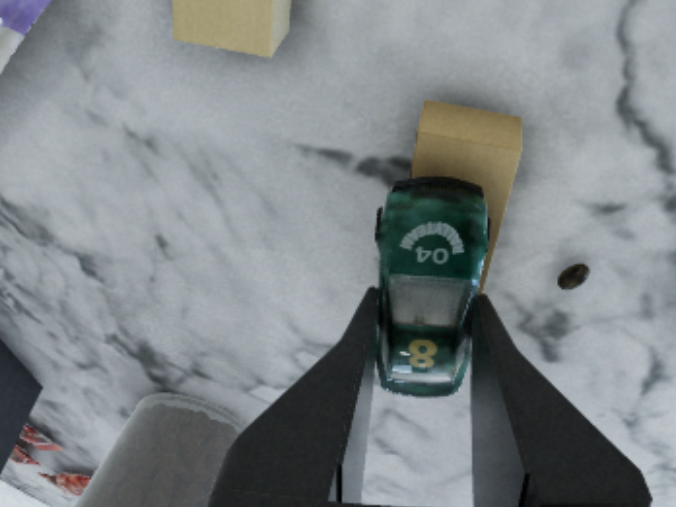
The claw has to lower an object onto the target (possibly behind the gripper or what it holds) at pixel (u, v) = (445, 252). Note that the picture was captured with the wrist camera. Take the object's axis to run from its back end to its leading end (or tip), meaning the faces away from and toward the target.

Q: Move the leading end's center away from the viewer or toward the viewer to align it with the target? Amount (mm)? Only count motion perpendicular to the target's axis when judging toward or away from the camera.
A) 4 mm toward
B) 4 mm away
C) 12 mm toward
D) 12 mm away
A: A
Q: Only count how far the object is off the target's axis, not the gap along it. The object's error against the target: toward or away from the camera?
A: Away
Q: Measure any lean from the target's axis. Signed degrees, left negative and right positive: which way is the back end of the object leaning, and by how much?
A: +6°
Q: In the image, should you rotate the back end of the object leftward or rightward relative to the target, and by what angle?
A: Leftward, 6°
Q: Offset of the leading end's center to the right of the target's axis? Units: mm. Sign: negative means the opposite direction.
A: -4
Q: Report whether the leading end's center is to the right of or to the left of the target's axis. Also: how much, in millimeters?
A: Left, 4 mm
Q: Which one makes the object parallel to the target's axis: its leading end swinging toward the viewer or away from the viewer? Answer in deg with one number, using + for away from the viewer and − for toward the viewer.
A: -3
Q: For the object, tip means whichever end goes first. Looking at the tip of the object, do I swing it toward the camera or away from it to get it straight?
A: Toward
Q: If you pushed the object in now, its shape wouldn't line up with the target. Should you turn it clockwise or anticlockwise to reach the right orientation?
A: Turn it clockwise.
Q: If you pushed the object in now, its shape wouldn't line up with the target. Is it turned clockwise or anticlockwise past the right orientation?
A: It's turned anticlockwise past it.
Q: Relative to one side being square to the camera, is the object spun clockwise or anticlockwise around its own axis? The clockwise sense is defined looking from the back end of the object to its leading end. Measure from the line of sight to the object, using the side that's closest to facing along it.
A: Clockwise
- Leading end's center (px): [427, 270]
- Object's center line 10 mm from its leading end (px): [427, 297]
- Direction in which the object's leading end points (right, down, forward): [-0.01, -0.54, 0.84]
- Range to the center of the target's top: 18.7 cm
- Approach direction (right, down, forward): [0.10, -0.56, 0.82]
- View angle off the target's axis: 44 deg
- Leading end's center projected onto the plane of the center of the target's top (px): [429, 261]
